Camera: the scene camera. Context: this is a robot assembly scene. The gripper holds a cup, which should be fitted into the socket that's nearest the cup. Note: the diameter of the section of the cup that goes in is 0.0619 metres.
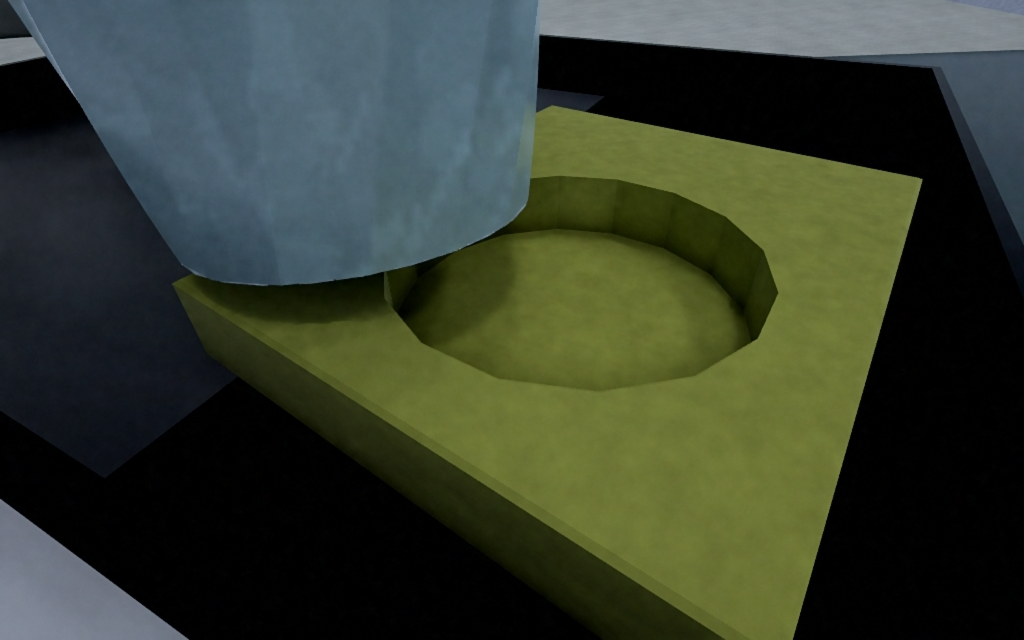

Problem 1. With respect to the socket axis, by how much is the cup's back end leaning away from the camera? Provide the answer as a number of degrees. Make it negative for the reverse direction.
8

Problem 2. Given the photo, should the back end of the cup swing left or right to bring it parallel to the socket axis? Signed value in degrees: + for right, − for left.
4

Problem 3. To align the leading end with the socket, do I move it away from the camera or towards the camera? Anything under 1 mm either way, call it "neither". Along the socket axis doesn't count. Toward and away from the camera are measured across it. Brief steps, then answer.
Leading end at (362, 209), socket at (573, 252)
Gap along the axis ≈ 5.1 mm
Pushed straight in, it lands at (367, 234)
Its miss has a component of 31.4 px away from the camera
Scale that way ≈ 2.88 px/mm
Offset = 31.4 / 2.88 = 10.9 mm
Answer: Towards

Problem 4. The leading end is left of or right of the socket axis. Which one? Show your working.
Leading end at (362, 209), socket at (573, 252)
Gap along the axis ≈ 5.1 mm
Pushed straight in, it lands at (367, 234)
Its miss has a component of 203.2 px left
Scale that way ≈ 5.7 px/mm
Offset = 203.2 / 5.7 = 35.6 mm
Answer: Left

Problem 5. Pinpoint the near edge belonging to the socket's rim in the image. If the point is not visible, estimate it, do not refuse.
(625, 390)

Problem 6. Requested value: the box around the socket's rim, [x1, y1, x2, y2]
[383, 175, 773, 391]

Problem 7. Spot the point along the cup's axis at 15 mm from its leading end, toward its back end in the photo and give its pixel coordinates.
(340, 119)

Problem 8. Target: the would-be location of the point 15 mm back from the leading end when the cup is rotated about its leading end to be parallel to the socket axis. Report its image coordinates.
(344, 122)
